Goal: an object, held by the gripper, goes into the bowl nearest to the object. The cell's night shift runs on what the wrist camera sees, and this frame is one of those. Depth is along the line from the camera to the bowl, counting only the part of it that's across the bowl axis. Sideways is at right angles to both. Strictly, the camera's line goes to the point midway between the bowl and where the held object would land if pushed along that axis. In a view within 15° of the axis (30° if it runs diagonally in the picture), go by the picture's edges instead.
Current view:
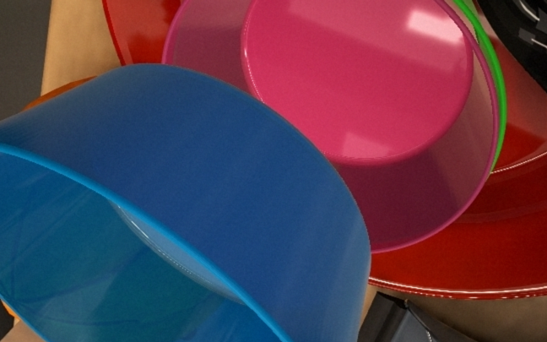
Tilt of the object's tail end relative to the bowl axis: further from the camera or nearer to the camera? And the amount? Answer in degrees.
Further, 11°

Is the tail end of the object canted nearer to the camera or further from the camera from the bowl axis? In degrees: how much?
Further, 11°
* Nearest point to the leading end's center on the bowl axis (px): [253, 210]
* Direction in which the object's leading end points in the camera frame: [0.51, -0.67, 0.54]
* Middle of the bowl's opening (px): [310, 123]

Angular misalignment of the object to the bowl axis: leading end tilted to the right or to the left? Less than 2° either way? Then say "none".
none

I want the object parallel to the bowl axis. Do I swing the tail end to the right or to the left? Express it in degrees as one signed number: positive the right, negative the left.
+1
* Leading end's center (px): [217, 200]

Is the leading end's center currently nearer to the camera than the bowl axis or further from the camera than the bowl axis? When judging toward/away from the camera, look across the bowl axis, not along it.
Further

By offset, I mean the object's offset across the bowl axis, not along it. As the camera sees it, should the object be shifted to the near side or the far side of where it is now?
the near side
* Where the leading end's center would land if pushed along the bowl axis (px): [278, 116]
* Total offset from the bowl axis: 11.7 mm
